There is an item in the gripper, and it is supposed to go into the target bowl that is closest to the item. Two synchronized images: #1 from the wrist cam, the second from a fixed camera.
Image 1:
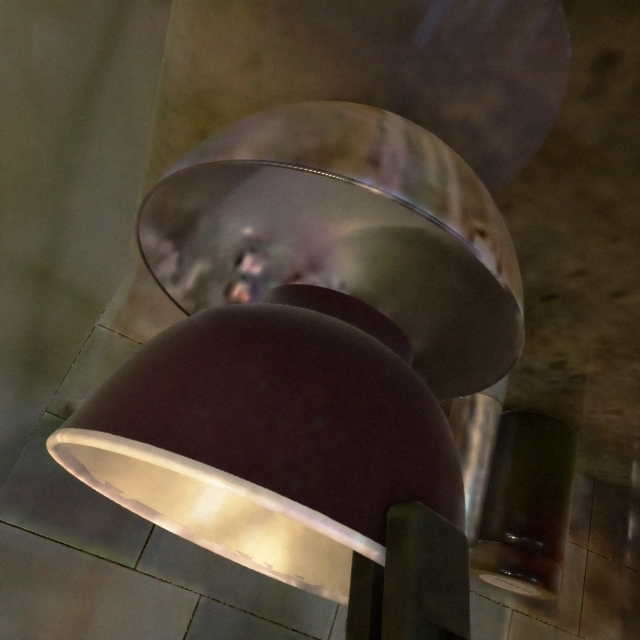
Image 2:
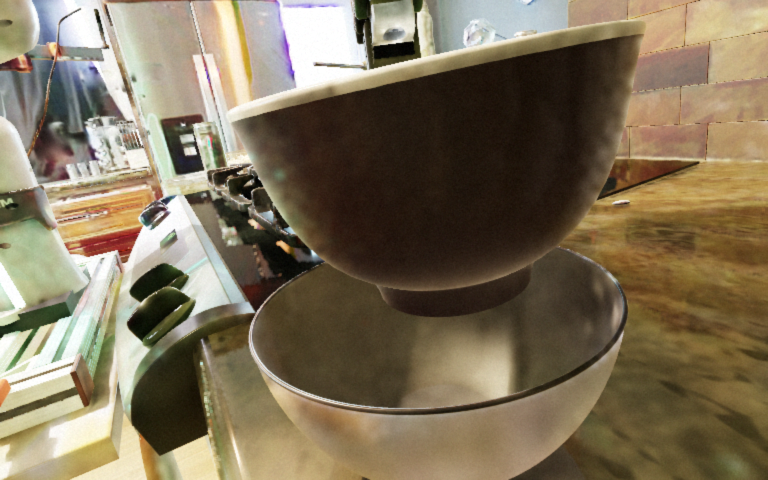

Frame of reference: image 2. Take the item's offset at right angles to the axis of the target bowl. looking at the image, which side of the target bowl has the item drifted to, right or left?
right

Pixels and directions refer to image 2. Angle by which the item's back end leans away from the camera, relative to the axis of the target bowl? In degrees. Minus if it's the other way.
-1

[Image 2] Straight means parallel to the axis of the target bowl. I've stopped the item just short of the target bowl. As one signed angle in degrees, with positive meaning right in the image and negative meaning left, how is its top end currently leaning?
-3°

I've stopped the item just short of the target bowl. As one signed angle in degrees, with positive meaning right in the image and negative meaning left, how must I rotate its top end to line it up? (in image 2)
3°
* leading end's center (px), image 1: (334,335)
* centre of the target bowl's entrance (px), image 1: (319,310)
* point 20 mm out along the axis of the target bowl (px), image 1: (298,366)
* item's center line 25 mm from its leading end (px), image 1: (305,403)
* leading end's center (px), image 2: (453,278)
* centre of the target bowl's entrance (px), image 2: (426,289)
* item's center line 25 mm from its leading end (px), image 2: (442,210)
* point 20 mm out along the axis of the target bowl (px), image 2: (419,235)
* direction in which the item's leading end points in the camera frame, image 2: [0.19, 0.93, 0.31]
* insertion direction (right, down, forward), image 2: [0.14, 0.94, 0.30]
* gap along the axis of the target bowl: 2.9 mm
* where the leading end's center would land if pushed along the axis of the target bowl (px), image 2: (454,286)
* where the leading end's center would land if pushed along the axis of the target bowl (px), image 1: (337,327)
